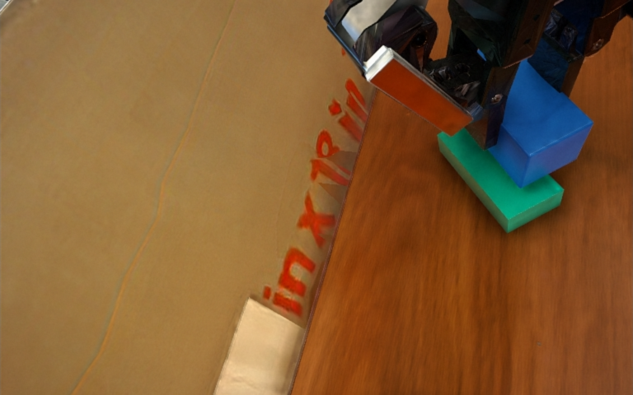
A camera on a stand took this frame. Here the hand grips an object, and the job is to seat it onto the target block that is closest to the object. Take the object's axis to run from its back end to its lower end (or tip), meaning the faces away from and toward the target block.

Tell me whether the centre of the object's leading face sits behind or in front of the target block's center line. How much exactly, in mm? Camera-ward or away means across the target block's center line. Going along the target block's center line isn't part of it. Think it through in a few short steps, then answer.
Lower end at (508, 129), target block at (495, 159)
Gap along the axis ≈ 5.2 mm
Pushed straight on, it lands at (508, 135)
Its miss has a component of 23.8 px away from the viewer
Scale that way ≈ 1.65 px/mm
Offset = 23.8 / 1.65 = 14.4 mm
=> 14.4 mm behind
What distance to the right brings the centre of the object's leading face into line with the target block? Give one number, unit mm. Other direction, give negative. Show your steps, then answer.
Lower end at (508, 129), target block at (495, 159)
Gap along the axis ≈ 5.2 mm
Pushed straight on, it lands at (508, 135)
Its miss has a component of 12.0 px to the right
Scale that way ≈ 2.2 px/mm
Offset = 12.0 / 2.2 = 5.5 mm
=> -5.5
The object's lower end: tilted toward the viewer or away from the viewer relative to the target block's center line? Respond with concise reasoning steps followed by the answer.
Lower end at (508, 129)
20 mm back along its center line: (513, 104)
If it were straight, that would be at (510, 101)
The difference has a component of 2.6 px toward the viewer
At about 1.71 px/mm, that's 2.6 / 1.71 = 1.5 mm
Its back end leans asin(1.5 / 20) = 4° that way, so its lower end points away from the viewer
=> away
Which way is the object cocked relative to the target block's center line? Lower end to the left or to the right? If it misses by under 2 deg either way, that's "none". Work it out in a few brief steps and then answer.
Lower end at (508, 129)
20 mm back along its center line: (513, 104)
If it were straight, that would be at (510, 101)
The difference has a component of 3.3 px to the right
At about 2.43 px/mm, that's 3.3 / 2.43 = 1.4 mm
Its back end leans asin(1.4 / 20) = 4° that way, so its lower end points to the left
=> left
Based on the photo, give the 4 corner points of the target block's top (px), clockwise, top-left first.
(436, 134), (483, 108), (564, 189), (508, 220)
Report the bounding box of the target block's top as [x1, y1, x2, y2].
[436, 108, 564, 220]
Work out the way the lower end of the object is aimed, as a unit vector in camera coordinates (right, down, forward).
[0.27, 0.42, 0.86]
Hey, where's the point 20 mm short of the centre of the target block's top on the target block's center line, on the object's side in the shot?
(495, 134)
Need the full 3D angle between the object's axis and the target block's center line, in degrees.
6
